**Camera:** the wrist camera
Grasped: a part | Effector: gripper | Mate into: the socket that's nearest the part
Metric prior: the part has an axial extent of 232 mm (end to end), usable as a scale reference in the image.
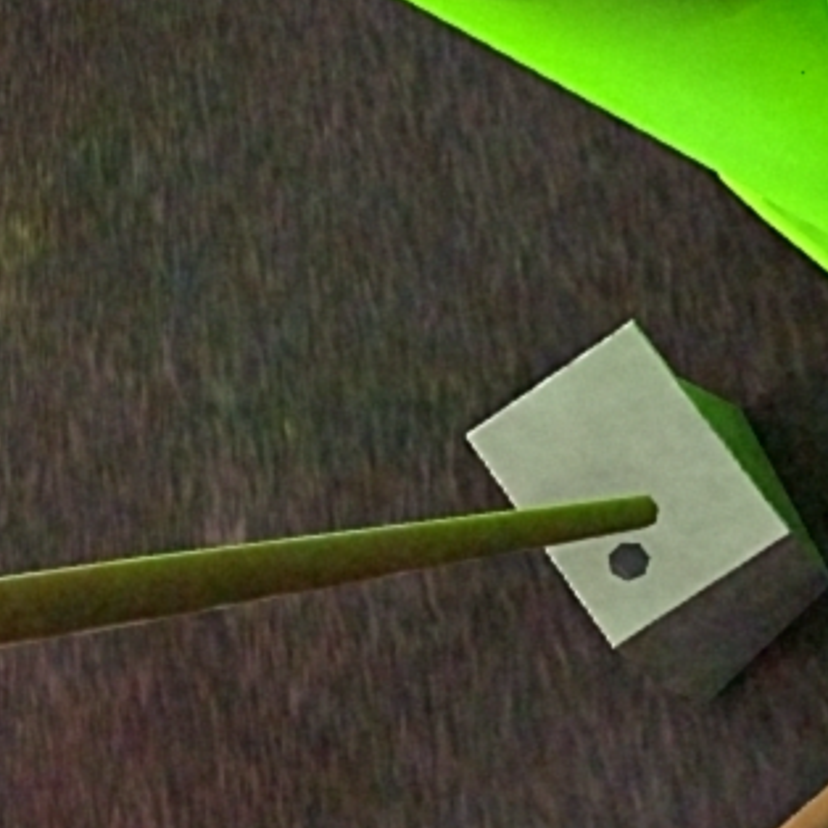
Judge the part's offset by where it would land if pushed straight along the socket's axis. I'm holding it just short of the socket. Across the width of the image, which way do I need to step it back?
To the left.
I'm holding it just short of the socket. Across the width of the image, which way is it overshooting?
To the right.
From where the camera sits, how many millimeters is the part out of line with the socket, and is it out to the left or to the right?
6.8 mm, to the right
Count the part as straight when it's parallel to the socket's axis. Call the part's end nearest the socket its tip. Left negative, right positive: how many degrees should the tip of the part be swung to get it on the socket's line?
-18°
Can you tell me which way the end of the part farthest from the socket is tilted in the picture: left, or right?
Left
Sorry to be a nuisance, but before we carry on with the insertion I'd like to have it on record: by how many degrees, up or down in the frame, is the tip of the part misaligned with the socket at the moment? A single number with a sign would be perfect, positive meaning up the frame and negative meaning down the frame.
+14°
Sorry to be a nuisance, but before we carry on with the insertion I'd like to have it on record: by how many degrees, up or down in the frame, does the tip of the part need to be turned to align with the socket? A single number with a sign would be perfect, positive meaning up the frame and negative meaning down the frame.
-14°
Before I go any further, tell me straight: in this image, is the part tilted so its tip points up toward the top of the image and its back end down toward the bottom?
Yes
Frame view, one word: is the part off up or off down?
up
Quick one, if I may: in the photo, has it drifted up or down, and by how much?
Up, 0.8 mm
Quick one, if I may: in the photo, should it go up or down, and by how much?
Down, 0.8 mm
